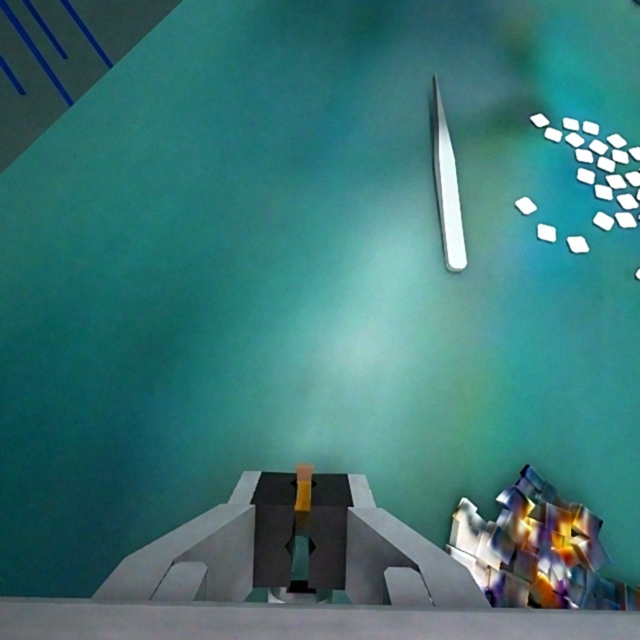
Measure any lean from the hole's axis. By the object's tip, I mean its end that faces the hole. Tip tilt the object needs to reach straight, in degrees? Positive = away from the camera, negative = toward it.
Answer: -23°
